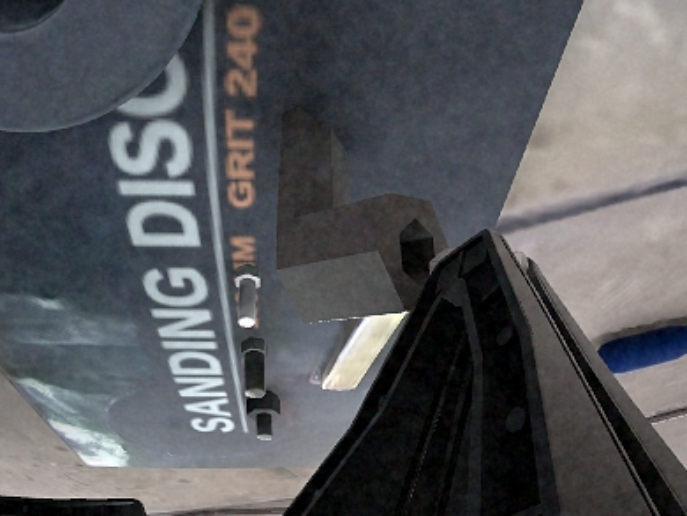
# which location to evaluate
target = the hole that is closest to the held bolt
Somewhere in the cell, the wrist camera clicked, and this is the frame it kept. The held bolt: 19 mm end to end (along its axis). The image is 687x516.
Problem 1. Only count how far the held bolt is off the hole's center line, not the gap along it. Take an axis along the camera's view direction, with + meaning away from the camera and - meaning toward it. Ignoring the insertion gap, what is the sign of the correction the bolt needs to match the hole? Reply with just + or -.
-
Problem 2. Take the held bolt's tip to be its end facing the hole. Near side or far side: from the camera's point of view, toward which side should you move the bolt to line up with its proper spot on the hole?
Near side
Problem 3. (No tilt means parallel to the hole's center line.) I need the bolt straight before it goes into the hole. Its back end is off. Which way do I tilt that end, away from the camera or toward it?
Away from the camera.
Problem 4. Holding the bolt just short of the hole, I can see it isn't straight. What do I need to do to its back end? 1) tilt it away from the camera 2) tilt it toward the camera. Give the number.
1
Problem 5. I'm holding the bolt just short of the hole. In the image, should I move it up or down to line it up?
up
